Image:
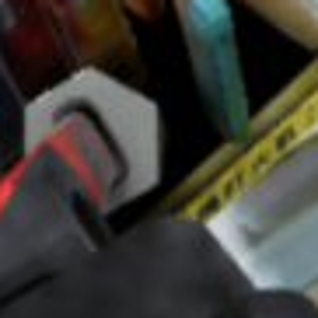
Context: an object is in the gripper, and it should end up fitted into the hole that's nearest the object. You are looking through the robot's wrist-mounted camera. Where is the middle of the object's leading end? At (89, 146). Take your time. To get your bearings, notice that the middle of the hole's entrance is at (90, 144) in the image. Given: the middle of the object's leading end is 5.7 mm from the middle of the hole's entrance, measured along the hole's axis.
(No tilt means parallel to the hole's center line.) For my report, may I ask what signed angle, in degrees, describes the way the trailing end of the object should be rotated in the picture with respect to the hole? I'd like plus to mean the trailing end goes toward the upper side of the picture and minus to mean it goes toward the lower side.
+10°
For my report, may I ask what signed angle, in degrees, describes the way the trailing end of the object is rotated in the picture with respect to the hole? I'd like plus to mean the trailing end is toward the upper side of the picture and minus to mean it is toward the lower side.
-10°
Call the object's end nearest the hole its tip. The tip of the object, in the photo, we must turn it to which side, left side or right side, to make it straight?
left
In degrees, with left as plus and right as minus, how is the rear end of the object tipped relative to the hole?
+4°
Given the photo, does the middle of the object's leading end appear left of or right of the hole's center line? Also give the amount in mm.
0 mm
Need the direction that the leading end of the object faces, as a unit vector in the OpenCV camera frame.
[0.14, -0.04, 0.99]
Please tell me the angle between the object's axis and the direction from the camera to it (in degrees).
17
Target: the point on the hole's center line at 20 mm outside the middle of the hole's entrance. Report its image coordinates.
(84, 148)
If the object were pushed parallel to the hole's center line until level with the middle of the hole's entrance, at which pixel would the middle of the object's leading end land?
(90, 145)
